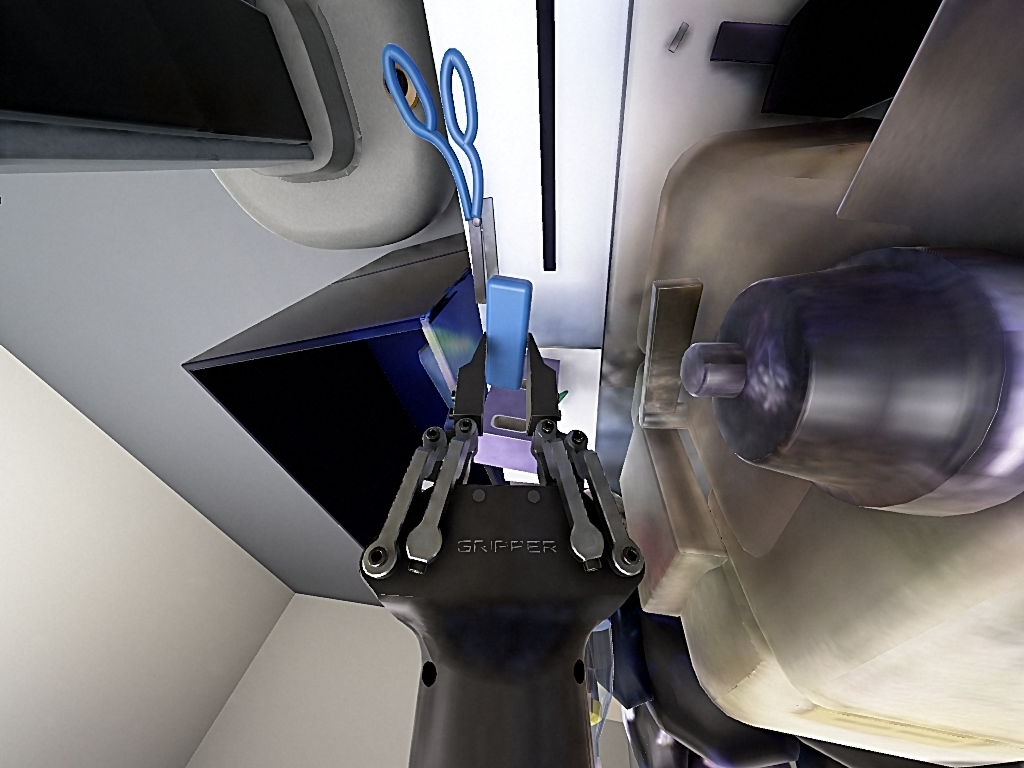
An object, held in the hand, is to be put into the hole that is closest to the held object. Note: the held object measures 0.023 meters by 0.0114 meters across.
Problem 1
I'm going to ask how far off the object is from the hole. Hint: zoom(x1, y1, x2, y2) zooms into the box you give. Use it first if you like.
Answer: zoom(400, 240, 650, 490)
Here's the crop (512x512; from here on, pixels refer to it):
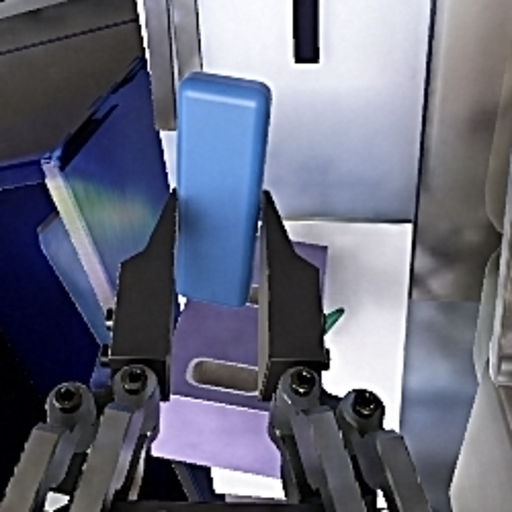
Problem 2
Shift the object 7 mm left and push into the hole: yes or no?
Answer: No. That move goes the wrong way. Turn the object 2.5° counterclockwise, as seen from its tail end. Move the object 7 mm right. Then guide it straight in.
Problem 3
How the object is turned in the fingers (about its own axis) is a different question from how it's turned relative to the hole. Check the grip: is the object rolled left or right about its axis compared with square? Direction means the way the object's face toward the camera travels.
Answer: Left
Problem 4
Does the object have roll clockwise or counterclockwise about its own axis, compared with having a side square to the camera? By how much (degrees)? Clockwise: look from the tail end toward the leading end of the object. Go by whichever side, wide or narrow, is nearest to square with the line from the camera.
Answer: Clockwise, 10.8°
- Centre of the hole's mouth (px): (226,376)
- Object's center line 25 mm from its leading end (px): (217,228)
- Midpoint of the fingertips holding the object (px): (218,191)
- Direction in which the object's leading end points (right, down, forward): [-0.06, 0.78, 0.63]
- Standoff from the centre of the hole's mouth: 33 mm
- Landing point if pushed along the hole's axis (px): (206,374)
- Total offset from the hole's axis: 7 mm
